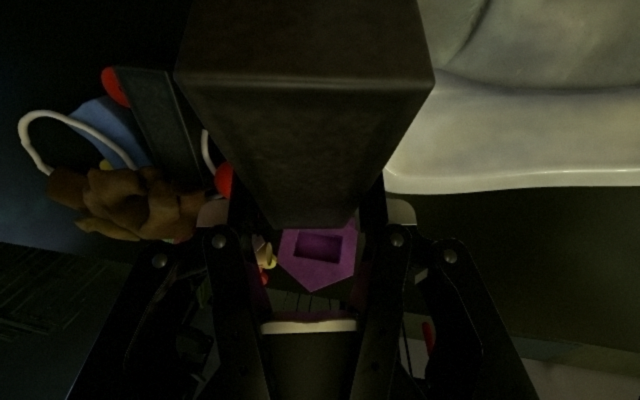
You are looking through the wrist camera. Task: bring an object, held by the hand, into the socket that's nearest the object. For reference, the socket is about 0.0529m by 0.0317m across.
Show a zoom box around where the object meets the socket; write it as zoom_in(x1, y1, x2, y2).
zoom_in(180, 0, 570, 390)
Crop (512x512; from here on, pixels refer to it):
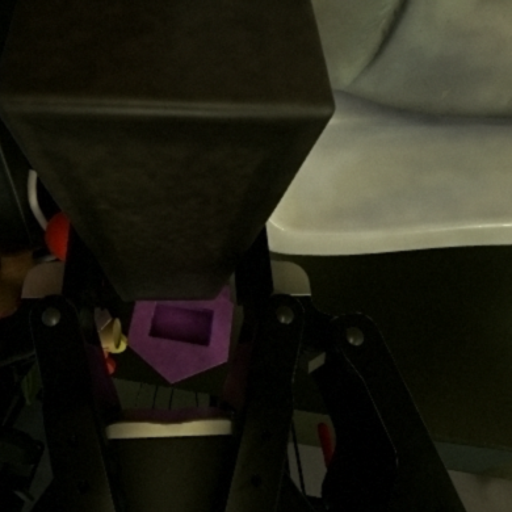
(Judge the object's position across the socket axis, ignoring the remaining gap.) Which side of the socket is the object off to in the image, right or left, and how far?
Left, 10.7 mm
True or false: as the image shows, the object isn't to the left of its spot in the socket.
False
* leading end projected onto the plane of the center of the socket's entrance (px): [169, 313]
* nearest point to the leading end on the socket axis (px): [189, 290]
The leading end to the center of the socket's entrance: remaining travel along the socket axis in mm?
Unclear when looking along the axis: probably 89 to 116 mm. A side view would settle it.
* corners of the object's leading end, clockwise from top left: [125, 251], [213, 251], [216, 301], [122, 302]
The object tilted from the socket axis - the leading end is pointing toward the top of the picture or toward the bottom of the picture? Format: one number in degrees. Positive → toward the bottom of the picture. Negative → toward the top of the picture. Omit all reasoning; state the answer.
-1
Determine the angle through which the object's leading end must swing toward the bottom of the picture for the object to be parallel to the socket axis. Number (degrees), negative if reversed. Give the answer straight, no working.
1
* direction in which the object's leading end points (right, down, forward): [-0.04, 0.34, 0.94]
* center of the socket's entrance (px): [181, 322]
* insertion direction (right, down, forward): [-0.05, 0.36, 0.93]
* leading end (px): [169, 275]
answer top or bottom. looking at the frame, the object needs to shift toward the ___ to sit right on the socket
bottom
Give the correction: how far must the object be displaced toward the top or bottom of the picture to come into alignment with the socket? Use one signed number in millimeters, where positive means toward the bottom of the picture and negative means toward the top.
+8.1 mm
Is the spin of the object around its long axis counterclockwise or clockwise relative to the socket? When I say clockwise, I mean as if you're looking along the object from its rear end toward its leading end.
counterclockwise
